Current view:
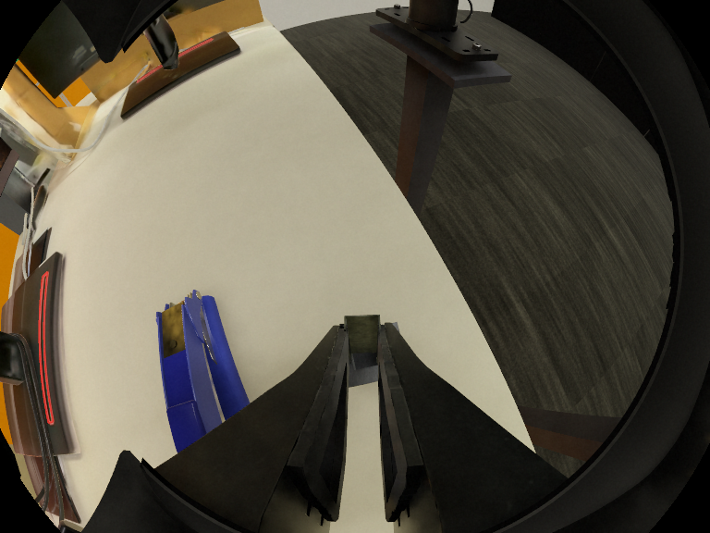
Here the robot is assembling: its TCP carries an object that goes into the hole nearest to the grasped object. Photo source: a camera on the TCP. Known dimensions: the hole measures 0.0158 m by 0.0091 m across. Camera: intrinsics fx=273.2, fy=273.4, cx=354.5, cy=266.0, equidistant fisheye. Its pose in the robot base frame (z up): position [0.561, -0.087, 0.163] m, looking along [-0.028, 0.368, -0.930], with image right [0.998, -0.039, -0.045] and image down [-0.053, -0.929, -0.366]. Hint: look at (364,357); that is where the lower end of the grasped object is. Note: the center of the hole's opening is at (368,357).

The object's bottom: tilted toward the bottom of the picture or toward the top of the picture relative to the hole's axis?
Down

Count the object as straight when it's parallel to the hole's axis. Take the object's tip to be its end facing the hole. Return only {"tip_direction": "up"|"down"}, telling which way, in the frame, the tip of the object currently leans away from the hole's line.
{"tip_direction": "down"}

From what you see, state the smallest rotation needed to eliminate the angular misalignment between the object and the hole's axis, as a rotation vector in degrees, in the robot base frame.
[18, 0, 0]

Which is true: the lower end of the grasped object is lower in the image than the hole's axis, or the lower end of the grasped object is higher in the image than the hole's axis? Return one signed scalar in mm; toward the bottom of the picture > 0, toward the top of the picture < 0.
0

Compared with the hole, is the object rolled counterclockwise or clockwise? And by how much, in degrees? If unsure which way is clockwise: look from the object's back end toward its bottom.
11° clockwise

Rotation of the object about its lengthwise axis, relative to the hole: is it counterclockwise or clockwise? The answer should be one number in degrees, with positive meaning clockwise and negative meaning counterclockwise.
11

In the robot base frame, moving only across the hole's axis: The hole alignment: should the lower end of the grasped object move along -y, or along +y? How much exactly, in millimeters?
0 mm

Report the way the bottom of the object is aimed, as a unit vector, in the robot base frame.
[-0.01, -0.32, -0.95]

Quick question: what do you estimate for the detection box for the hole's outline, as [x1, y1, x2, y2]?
[350, 343, 387, 370]

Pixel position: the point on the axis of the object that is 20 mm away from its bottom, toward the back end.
(363,339)

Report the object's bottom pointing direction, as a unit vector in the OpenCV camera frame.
[0.05, 0.64, 0.77]

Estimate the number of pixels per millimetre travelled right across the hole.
2.2

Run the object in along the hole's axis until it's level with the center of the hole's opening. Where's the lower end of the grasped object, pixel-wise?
(364,358)
